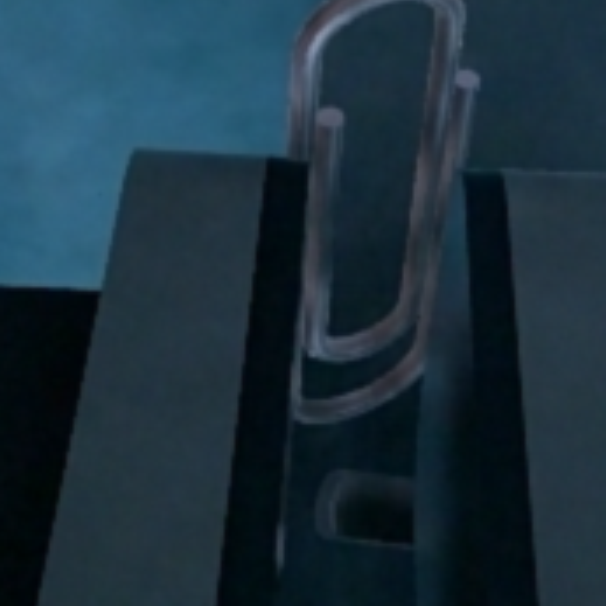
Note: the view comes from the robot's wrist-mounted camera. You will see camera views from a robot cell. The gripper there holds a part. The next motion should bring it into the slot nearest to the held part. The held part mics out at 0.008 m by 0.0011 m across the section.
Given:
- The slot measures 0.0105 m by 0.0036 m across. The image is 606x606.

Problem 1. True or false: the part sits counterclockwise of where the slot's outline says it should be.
True.
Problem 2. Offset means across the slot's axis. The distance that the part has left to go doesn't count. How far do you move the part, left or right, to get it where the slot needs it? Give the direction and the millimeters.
5 mm right
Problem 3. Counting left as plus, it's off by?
5 mm
